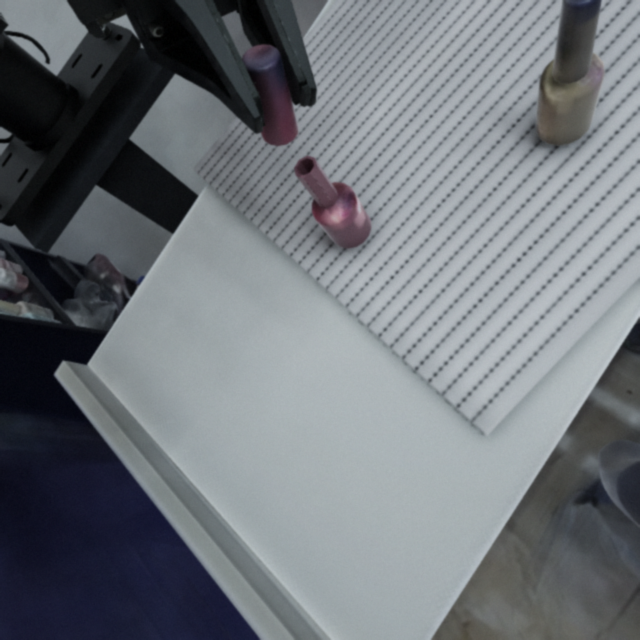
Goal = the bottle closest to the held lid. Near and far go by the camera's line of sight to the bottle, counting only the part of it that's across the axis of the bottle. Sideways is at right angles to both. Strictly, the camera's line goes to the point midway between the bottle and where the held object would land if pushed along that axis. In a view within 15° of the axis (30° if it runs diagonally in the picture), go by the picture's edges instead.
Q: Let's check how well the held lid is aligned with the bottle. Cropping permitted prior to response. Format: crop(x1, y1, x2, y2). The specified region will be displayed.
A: crop(180, 20, 390, 230)
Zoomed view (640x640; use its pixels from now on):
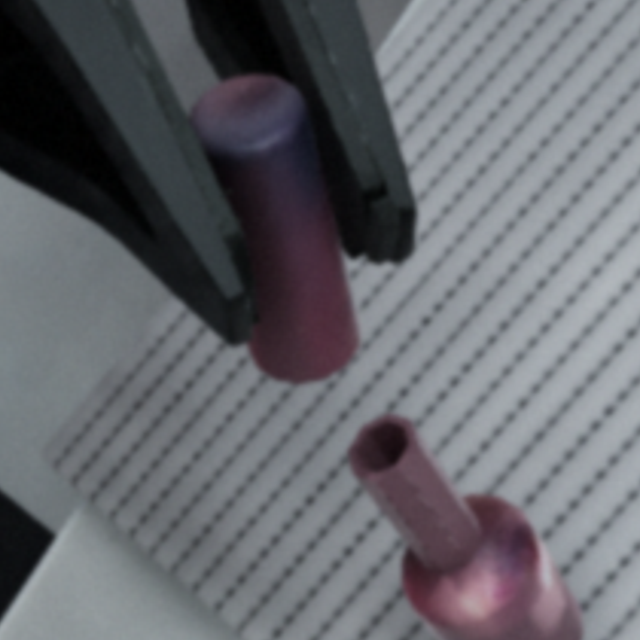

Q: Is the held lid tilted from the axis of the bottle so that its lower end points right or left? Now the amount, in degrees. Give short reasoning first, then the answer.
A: Lower end at (306, 344)
30 mm back along its center line: (252, 139)
If it were straight, that would be at (186, 177)
The difference has a component of 76.6 px right
At about 8.62 px/mm, that's 76.6 / 8.62 = 8.9 mm
Its rear end leans asin(8.9 / 30) = 17° that way, so its lower end points left
So: left, 17°

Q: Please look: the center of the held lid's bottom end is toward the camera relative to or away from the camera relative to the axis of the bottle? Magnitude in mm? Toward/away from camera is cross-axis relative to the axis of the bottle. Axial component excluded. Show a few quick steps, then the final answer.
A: Lower end at (306, 344), bottle at (382, 447)
Gap along the axis ≈ 27.2 mm
Pushed straight on, it lands at (388, 458)
Its miss has a component of 12.4 px toward the camera
Scale that way ≈ 4.72 px/mm
Offset = 12.4 / 4.72 = 2.6 mm
So: toward, 2.6 mm
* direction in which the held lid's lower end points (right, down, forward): [0.13, 0.41, 0.90]
